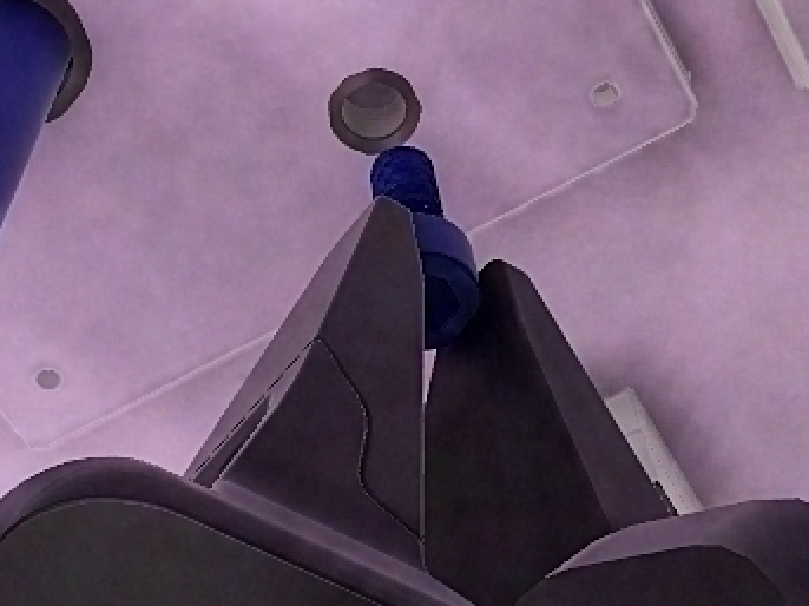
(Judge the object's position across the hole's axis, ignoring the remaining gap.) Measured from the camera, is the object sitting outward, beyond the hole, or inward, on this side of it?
Outward

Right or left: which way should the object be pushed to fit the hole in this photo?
It should be pushed to the left.

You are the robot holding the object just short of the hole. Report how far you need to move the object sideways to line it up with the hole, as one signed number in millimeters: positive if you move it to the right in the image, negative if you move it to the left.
-3 mm
